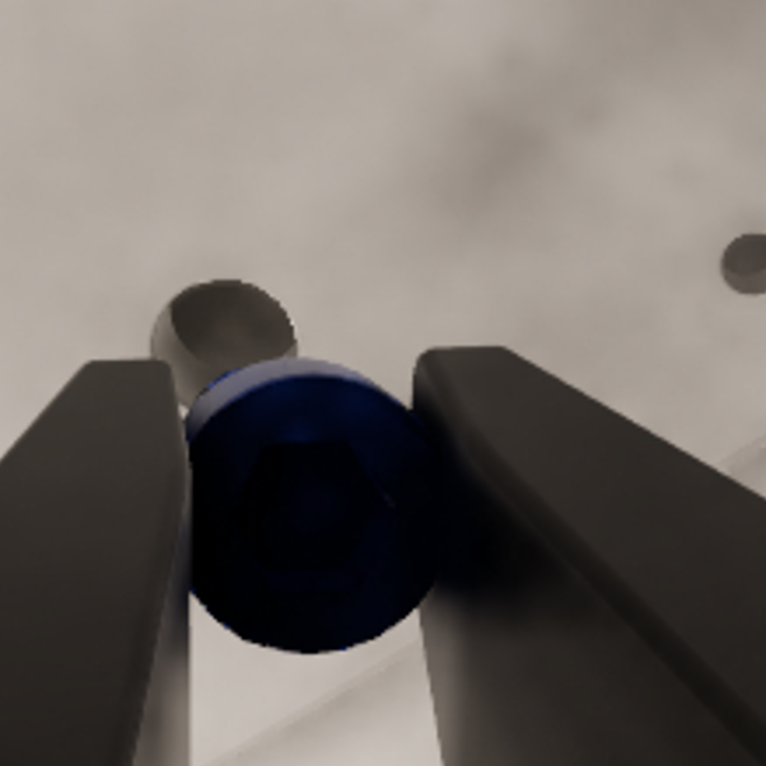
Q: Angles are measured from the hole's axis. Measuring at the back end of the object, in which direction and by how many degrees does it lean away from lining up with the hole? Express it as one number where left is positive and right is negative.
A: -6.0°

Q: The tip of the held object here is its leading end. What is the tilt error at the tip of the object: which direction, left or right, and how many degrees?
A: Left, 6.0°

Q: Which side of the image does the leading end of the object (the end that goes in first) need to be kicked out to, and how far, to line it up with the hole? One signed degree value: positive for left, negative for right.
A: -6.0°

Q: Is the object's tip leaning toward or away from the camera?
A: It's leaning away from the camera.

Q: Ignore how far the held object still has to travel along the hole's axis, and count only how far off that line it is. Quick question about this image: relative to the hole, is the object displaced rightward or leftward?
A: It's displaced rightward.

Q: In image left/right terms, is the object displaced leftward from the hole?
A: No
